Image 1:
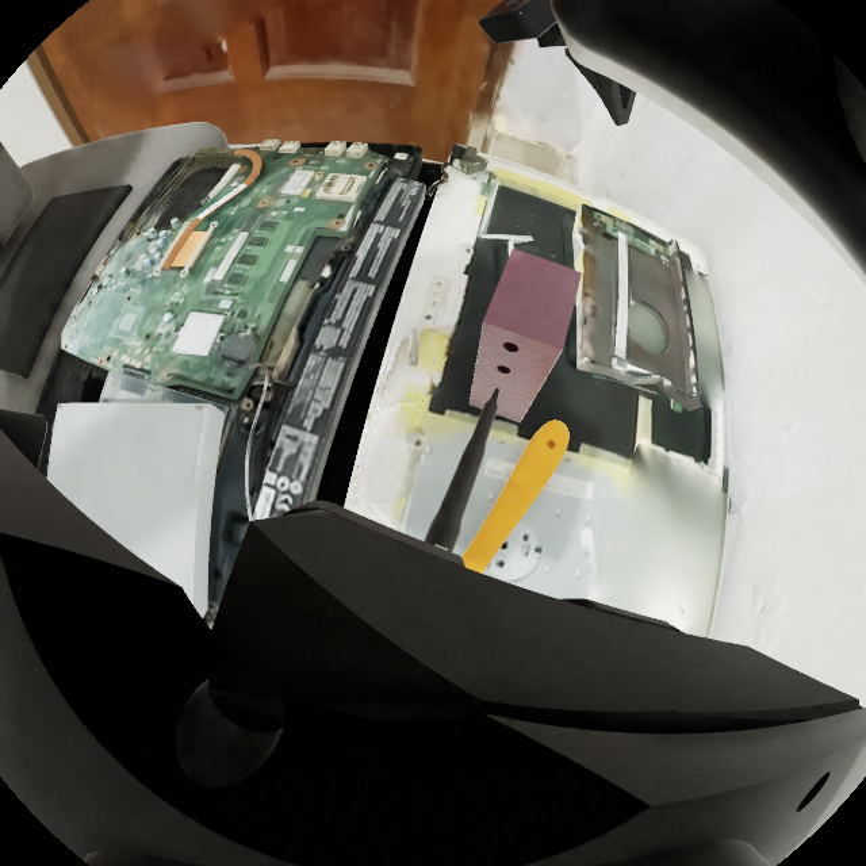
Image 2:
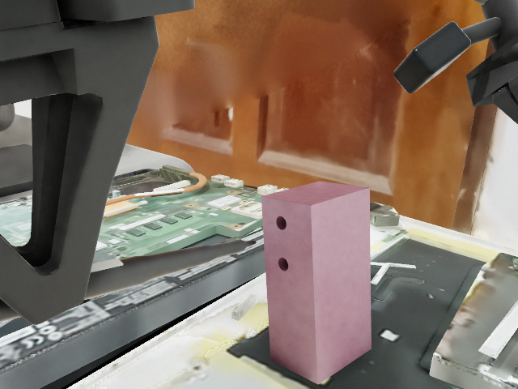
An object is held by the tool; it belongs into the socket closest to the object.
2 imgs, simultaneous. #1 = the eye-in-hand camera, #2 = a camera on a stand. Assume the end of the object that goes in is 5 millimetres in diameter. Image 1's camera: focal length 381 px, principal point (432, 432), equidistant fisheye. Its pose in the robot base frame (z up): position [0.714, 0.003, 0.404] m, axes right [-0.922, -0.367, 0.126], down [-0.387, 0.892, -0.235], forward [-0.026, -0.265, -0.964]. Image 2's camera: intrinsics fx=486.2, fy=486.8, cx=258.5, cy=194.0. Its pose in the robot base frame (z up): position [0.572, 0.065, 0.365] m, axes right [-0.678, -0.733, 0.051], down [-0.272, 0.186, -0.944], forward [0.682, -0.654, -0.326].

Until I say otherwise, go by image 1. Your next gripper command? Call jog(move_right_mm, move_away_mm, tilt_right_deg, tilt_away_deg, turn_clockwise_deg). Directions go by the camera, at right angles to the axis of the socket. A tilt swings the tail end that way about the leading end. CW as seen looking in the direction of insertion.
jog(-0.4, -4.0, 0, 4, 0)
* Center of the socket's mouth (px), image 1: (510, 347)
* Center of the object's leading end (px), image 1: (497, 389)
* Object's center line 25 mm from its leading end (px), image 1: (473, 454)
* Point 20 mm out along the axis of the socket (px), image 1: (493, 396)
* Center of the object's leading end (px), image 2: (254, 242)
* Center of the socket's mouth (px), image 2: (281, 223)
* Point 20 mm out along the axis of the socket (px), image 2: (243, 235)
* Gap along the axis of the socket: 15.2 mm
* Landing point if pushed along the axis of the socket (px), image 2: (282, 232)
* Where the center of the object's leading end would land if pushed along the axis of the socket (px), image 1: (510, 353)
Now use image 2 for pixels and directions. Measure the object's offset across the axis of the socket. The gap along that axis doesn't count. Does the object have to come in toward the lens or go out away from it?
in
